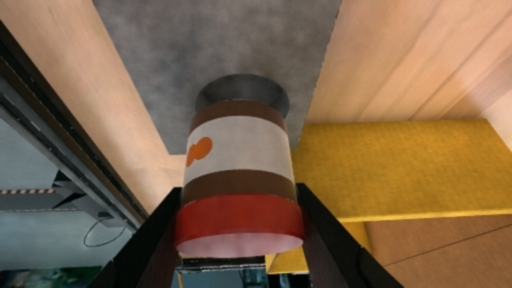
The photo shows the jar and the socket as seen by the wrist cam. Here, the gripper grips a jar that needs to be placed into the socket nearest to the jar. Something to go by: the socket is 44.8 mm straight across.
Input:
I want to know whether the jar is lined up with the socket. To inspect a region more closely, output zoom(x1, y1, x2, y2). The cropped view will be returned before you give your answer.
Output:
zoom(80, 8, 360, 288)
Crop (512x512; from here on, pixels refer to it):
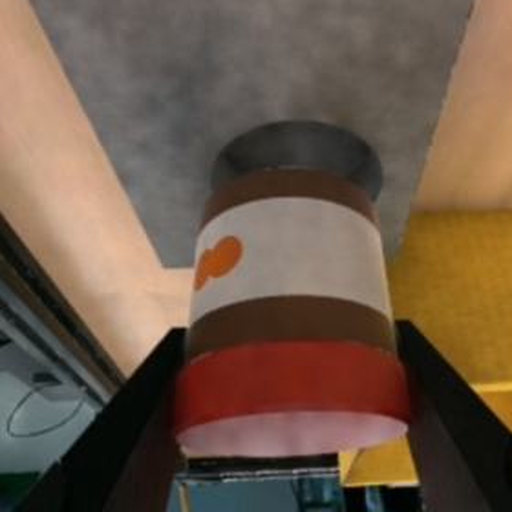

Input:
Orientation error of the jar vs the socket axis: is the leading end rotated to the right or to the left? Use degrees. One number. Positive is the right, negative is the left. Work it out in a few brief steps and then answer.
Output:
Leading end at (289, 220)
50 mm back along its center line: (293, 427)
If it were straight, that would be at (294, 426)
The difference has a component of 1.1 px to the left
At about 5.13 px/mm, that's 1.1 / 5.13 = 0.2 mm
Its rear end leans asin(0.2 / 50) = 0° that way
Answer: 0

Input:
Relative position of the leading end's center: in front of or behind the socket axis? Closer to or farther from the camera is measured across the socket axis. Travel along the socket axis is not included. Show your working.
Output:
Leading end at (289, 220), socket at (297, 187)
Gap along the axis ≈ 9.4 mm
Pushed straight in, it lands at (288, 192)
Its miss has a component of 5.1 px away from the viewer
Scale that way ≈ 2.5 px/mm
Offset = 5.1 / 2.5 = 2.0 mm
Answer: behind

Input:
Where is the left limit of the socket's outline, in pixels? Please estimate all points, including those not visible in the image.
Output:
(211, 189)

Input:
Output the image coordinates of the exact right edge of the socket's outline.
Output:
(382, 185)

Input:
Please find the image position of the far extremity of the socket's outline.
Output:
(298, 236)

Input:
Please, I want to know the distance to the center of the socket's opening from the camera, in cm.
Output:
12.2 cm

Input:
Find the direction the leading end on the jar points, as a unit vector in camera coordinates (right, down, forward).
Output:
[-0.05, -0.85, 0.53]
